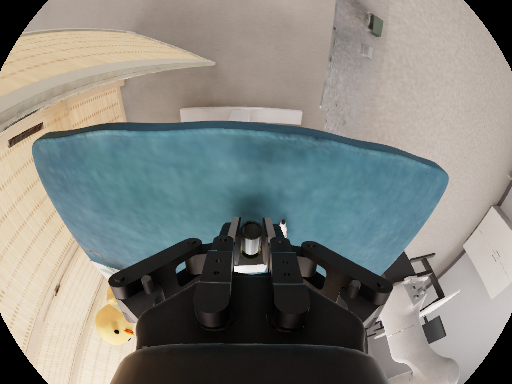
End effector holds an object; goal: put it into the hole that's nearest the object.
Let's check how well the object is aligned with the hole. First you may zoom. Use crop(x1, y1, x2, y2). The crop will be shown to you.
crop(200, 190, 300, 290)
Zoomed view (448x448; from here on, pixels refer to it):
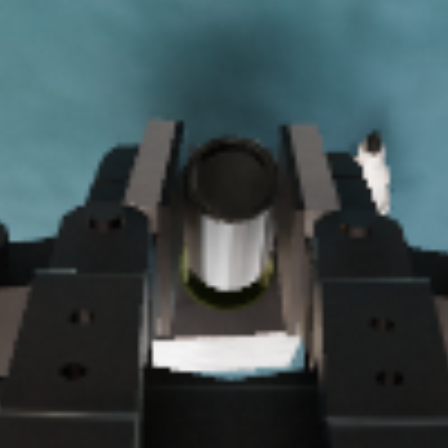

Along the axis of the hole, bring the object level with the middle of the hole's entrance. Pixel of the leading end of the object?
(227, 261)

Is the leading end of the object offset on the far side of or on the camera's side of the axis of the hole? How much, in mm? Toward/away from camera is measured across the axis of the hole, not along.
Far side, 0.9 mm

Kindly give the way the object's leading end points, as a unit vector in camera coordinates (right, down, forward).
[-0.04, 0.55, 0.83]

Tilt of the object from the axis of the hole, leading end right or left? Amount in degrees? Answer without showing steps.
Right, 1°

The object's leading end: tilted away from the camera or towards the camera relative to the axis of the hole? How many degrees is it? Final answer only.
Away, 1°

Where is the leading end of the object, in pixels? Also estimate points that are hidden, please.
(228, 250)

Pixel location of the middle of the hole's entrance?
(226, 265)
